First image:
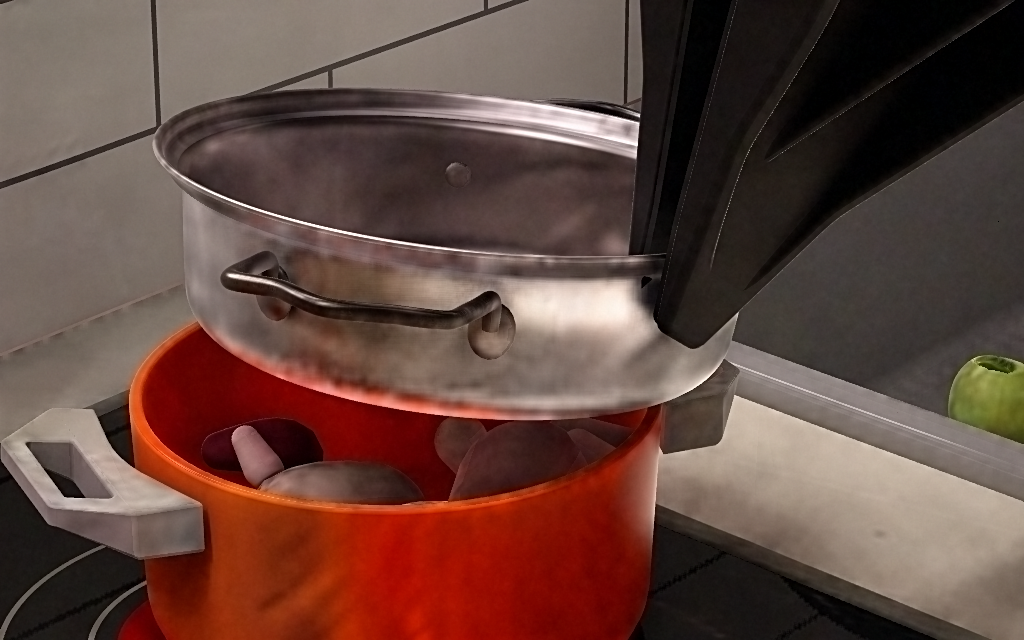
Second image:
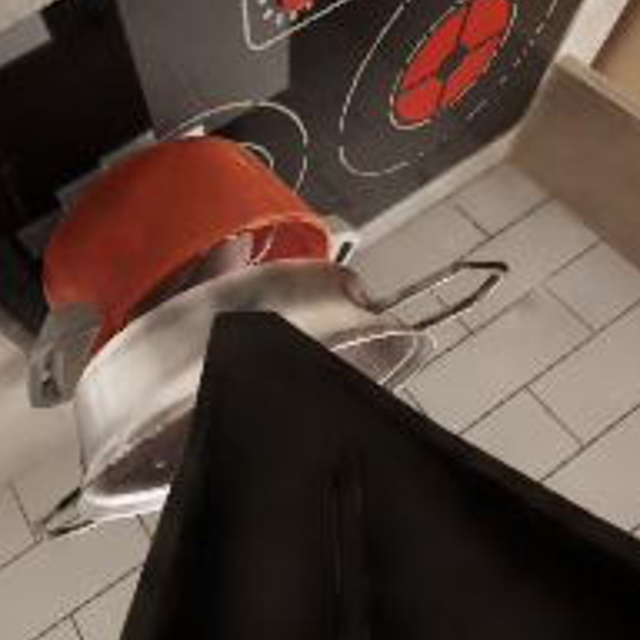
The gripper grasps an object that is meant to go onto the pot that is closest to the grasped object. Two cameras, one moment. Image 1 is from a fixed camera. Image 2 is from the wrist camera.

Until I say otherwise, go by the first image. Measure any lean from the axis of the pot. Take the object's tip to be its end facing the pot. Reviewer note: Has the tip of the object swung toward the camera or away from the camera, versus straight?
The tip has swung 7° toward the camera.
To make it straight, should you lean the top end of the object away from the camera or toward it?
toward
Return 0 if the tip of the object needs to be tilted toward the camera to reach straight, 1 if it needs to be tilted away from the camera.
1
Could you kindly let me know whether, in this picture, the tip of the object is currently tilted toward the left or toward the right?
The tip is tilted toward the left.
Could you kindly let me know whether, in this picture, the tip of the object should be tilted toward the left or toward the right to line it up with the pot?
The tip should be tilted toward the right.
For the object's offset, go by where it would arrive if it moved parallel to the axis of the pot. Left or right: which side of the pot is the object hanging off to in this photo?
right
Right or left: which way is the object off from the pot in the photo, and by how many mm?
Right, 8.9 mm
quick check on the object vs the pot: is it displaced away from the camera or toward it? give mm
toward the camera, 1.2 mm
